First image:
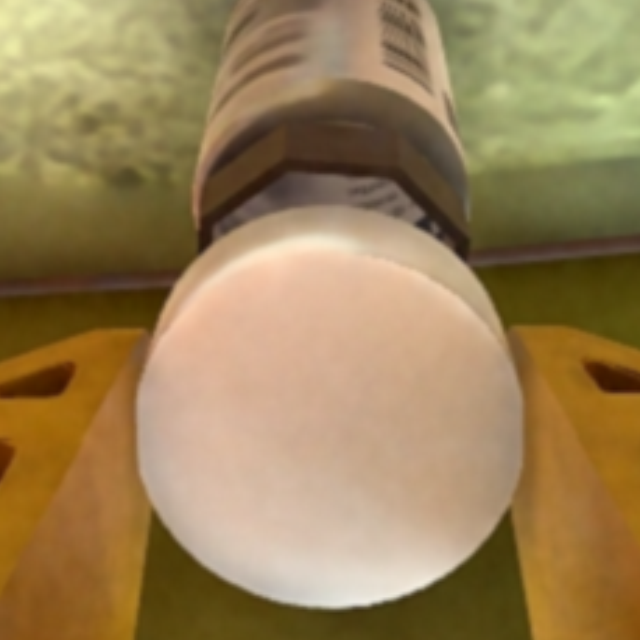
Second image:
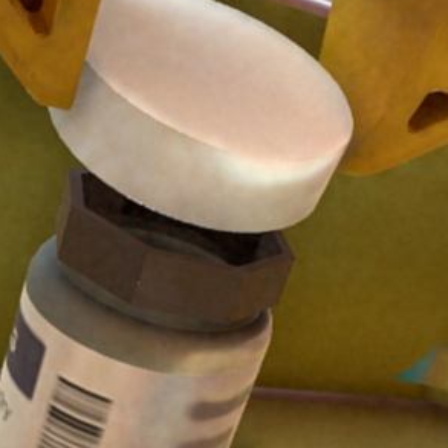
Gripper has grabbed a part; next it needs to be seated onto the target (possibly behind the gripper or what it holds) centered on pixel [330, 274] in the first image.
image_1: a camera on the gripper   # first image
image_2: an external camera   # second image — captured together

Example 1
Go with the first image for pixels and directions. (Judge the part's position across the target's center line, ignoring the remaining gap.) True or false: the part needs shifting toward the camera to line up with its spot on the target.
True

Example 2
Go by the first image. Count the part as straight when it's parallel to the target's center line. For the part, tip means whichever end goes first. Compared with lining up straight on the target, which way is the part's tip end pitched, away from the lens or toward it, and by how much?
Away from the lens, 14°
